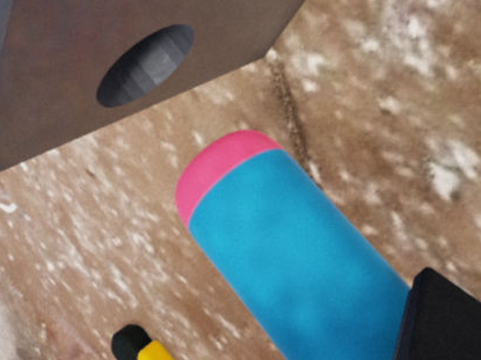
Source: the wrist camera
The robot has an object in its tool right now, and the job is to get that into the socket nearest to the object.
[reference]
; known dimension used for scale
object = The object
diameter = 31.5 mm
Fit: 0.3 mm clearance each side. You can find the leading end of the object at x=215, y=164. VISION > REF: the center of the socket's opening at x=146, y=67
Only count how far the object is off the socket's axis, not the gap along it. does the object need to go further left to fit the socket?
no

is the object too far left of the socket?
yes

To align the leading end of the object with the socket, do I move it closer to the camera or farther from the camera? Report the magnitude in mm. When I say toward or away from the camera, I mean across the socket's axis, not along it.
0.8 mm closer

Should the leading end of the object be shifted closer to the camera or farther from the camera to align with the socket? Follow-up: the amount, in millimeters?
0.8 mm closer

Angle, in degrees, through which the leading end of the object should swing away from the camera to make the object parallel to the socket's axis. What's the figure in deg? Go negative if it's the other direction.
-13.8

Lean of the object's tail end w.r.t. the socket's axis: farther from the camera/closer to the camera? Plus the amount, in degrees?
13.8° closer
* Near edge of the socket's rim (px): x=131, y=47
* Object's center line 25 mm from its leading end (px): x=276, y=238
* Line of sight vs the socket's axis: 67.7°
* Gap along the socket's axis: 32.5 mm
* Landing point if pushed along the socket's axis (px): x=141, y=73
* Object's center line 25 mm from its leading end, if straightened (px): x=277, y=241
